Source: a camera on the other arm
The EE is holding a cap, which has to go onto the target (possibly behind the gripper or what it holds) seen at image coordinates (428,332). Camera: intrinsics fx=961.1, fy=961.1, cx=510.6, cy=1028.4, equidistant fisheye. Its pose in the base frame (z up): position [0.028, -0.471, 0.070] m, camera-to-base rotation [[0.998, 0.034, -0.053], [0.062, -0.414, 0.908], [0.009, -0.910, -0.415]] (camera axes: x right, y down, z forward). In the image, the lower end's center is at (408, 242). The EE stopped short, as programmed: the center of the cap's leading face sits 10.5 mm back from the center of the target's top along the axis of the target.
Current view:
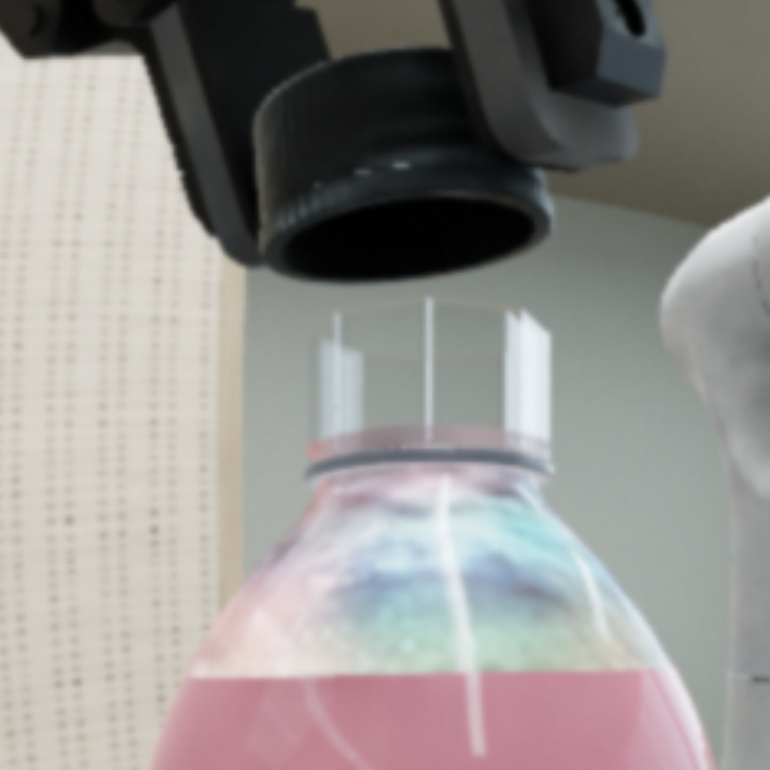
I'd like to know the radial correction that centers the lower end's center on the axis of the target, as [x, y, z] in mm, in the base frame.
[2.0, 2.7, 0.0]
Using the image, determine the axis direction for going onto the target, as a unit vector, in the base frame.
[0.00, 0.00, -1.00]
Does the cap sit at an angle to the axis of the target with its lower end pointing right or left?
Right
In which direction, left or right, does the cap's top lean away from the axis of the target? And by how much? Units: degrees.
Left, 7°
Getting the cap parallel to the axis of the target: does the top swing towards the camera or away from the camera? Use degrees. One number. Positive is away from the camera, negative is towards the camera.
3
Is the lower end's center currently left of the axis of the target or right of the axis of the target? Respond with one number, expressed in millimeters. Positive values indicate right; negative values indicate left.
-2
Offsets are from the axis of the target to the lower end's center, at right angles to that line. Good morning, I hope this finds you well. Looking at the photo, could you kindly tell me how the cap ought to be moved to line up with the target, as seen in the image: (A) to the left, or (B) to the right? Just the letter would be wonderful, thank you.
B
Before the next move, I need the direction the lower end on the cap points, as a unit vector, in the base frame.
[0.11, 0.06, -0.99]
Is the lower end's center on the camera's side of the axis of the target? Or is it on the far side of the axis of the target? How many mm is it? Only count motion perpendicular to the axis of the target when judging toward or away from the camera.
Camera's side, 2 mm
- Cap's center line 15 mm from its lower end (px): (395, 129)
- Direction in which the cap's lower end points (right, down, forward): [0.10, 0.88, 0.46]
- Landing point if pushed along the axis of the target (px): (406, 326)
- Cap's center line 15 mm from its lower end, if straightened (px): (411, 131)
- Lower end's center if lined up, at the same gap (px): (430, 249)
